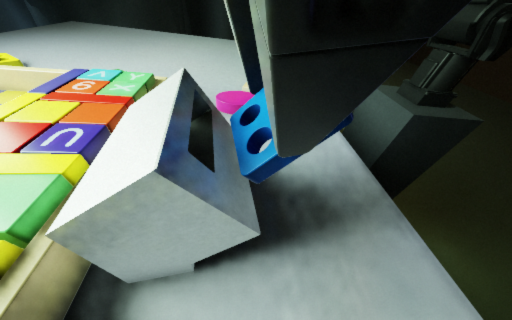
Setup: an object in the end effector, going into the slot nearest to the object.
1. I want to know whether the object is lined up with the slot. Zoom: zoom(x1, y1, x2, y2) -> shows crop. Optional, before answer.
zoom(110, 30, 360, 280)
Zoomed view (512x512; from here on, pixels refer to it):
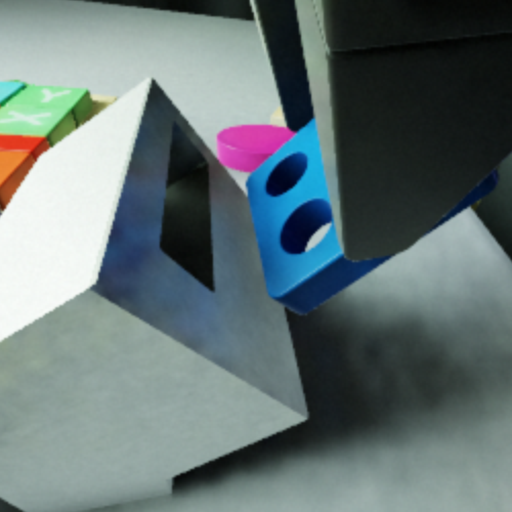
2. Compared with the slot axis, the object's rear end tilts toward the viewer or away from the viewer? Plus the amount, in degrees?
Toward, 5.3°
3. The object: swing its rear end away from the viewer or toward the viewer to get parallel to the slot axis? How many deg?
Away, 5.3°
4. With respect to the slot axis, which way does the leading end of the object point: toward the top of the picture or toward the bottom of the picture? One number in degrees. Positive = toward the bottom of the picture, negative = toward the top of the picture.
8.8
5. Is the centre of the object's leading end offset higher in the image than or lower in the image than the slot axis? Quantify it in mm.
Lower, 17.3 mm
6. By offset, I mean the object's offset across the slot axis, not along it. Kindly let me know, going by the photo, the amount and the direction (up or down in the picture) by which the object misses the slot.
Down, 17.3 mm
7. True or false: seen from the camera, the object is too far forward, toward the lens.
False
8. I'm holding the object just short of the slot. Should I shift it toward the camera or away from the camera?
I should shift it toward the camera.
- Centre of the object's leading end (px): (266, 239)
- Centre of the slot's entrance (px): (190, 192)
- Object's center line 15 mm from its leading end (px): (316, 200)
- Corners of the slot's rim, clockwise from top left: (173, 119), (208, 161), (214, 294), (159, 248)
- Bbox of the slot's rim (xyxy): [159, 119, 214, 294]
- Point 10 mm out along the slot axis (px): (229, 168)
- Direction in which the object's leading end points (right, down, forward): [-0.77, 0.55, 0.32]
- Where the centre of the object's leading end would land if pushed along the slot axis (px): (239, 254)
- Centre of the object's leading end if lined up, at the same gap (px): (219, 174)
